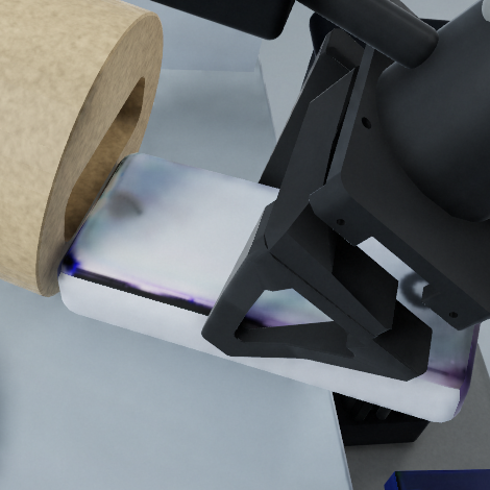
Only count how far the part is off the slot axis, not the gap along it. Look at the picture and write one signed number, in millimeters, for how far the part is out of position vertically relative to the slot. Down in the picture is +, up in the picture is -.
+27.7 mm
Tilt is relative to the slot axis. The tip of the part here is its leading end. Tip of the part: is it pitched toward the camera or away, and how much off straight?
Away, 7.3°
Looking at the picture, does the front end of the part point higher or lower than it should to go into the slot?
lower
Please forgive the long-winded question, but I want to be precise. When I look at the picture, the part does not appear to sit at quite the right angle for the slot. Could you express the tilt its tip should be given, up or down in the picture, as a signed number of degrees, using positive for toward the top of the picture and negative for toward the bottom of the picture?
+5.3°
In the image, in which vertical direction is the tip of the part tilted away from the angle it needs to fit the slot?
Down
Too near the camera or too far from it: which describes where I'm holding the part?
Too far from it.
